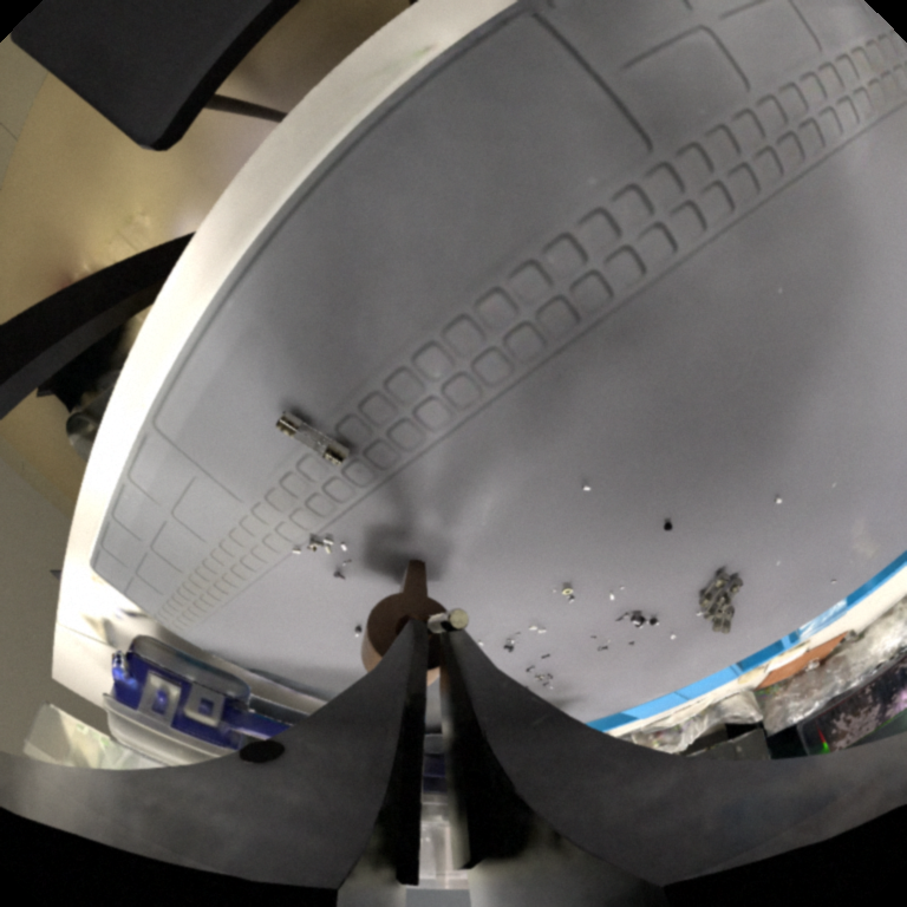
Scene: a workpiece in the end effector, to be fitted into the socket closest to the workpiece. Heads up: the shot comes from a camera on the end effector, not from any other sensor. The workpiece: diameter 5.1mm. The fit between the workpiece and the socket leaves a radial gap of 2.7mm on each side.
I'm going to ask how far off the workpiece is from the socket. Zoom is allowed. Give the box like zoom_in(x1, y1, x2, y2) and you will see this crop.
zoom_in(310, 520, 480, 690)
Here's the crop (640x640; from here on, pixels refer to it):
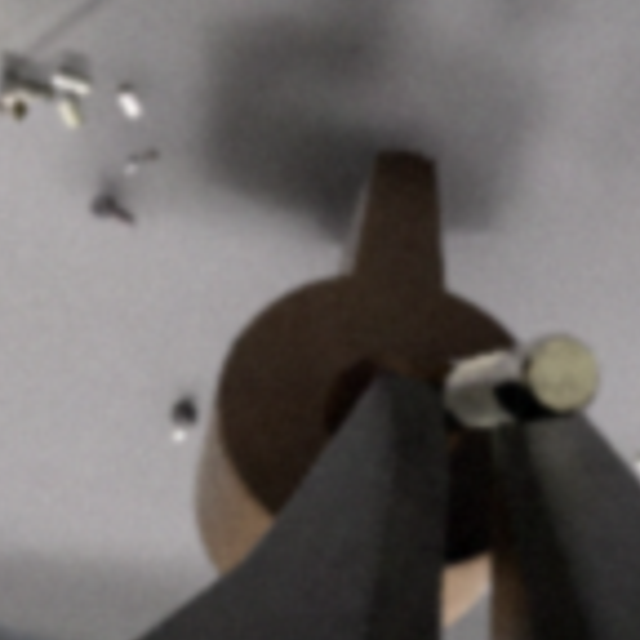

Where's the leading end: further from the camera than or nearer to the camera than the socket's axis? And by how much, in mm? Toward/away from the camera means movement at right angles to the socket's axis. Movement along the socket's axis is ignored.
Nearer, 3.0 mm

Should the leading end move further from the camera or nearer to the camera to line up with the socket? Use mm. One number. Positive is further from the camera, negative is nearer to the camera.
3.0

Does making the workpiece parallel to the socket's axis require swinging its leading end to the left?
No

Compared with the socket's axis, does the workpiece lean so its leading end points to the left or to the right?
Left

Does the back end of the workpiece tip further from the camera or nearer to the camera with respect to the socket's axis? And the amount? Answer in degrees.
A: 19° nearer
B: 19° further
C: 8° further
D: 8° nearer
A

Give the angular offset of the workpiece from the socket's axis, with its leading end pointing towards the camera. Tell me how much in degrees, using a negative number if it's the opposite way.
-19

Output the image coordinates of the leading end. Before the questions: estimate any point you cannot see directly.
[452, 398]

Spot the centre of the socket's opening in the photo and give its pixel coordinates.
[391, 415]

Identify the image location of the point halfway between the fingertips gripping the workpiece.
[460, 367]

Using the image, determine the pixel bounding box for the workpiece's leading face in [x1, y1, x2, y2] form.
[418, 363, 486, 433]

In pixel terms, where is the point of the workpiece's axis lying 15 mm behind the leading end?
[534, 381]

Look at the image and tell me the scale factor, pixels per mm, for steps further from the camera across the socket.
10.9

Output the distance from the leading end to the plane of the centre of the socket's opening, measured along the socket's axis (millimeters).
11.1 mm
